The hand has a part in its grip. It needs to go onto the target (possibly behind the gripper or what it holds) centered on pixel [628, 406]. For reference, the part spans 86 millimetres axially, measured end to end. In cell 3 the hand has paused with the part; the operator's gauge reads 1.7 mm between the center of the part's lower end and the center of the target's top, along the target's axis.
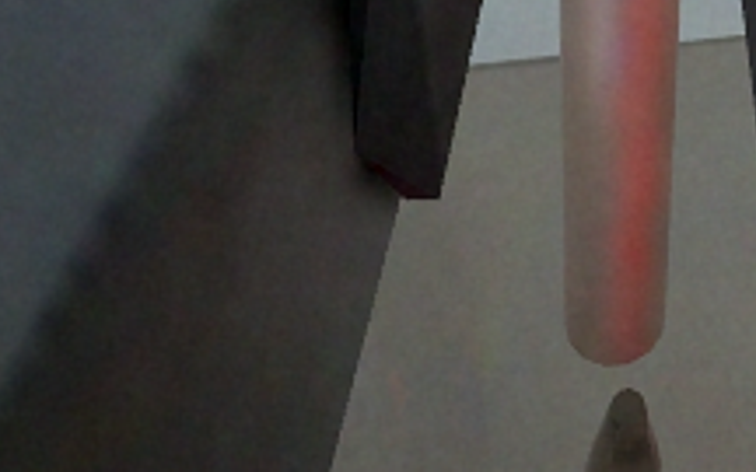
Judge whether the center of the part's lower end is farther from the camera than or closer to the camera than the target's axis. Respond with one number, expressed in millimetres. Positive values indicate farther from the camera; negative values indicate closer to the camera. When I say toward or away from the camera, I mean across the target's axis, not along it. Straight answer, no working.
9
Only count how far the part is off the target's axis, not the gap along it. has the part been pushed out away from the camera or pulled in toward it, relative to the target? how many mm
pushed out away from the camera, 9 mm
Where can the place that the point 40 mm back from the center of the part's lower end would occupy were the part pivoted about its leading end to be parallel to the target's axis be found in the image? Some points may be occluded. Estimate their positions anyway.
x=630, y=76
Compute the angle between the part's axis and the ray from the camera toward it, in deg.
37°
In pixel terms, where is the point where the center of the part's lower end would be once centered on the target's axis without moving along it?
x=628, y=398
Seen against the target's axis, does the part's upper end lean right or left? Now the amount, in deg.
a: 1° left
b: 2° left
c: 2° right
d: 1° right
b
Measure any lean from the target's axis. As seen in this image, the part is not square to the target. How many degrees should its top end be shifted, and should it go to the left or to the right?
2 degrees, to the right
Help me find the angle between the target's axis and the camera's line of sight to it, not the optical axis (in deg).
28°
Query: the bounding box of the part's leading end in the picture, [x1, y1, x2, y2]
[564, 273, 665, 365]
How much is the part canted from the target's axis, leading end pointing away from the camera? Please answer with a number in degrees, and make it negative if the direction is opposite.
-5
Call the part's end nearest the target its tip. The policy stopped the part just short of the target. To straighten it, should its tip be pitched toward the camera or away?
Its tip should be pitched away from the camera.
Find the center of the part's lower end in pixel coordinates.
x=615, y=317
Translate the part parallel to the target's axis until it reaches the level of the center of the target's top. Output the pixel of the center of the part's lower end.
x=614, y=326
